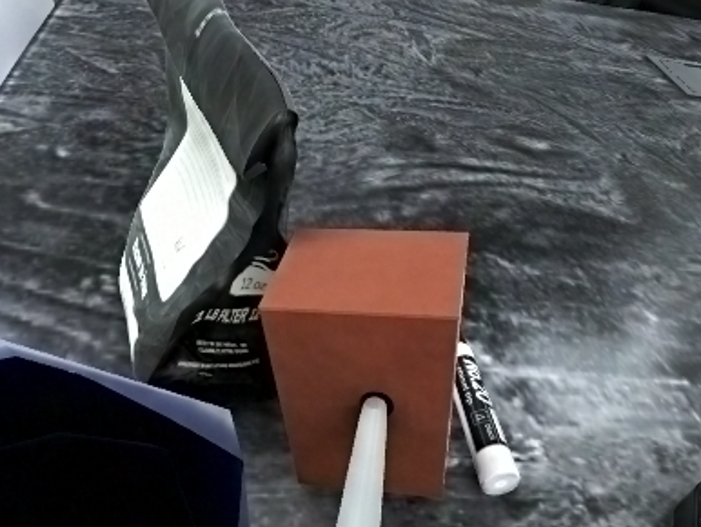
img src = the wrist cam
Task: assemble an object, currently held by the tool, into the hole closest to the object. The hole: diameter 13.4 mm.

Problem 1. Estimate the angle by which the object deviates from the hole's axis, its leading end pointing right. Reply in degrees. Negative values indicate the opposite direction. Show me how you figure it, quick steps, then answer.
Leading end at (375, 402)
50 mm back along its center line: (360, 508)
If it were straight, that would be at (351, 507)
The difference has a component of 9.7 px right
At about 3.1 px/mm, that's 9.7 / 3.1 = 3.1 mm
Its tail end leans asin(3.1 / 50) = 4° that way, so its leading end points left
So: -4
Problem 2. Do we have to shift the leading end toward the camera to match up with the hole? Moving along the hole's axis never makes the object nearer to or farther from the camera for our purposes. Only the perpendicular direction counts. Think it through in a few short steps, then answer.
Leading end at (375, 402), hole at (376, 405)
Gap along the axis ≈ 0.2 mm
Pushed straight in, it lands at (375, 401)
Its miss has a component of 3.4 px toward the camera
Scale that way ≈ 1.96 px/mm
Offset = 3.4 / 1.96 = 1.7 mm
So: no
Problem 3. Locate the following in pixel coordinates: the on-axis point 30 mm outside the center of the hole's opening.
(362, 464)
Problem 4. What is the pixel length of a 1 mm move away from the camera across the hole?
1.9
